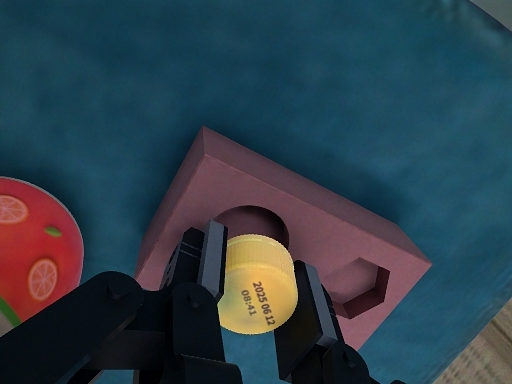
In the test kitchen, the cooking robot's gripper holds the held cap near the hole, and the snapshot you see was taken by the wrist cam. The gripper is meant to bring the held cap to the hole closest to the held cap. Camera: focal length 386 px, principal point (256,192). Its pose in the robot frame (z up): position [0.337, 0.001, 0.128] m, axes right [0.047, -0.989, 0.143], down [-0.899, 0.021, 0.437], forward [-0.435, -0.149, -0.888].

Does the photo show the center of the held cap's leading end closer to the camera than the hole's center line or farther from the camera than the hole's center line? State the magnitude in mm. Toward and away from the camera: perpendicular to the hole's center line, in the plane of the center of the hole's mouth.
2 mm farther
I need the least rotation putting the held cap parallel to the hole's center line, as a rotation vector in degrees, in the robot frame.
[6, 1, 0]
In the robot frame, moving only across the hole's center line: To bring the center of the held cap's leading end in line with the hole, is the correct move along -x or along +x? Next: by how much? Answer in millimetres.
2 mm +x
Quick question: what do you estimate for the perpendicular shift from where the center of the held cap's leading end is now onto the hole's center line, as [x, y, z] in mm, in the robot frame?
[2.2, 0.4, 0.0]
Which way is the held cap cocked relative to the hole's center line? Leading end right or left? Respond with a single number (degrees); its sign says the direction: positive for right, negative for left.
+6
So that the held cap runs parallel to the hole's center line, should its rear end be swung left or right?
right
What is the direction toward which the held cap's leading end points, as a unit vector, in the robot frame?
[0.02, -0.10, -0.99]
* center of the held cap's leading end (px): (250,269)
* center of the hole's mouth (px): (245,244)
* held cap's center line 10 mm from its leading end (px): (251,288)
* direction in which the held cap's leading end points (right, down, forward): [-0.04, -0.45, 0.89]
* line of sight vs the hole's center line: 35°
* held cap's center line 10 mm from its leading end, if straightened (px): (254,288)
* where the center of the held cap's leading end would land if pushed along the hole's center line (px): (246,249)
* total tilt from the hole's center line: 6°
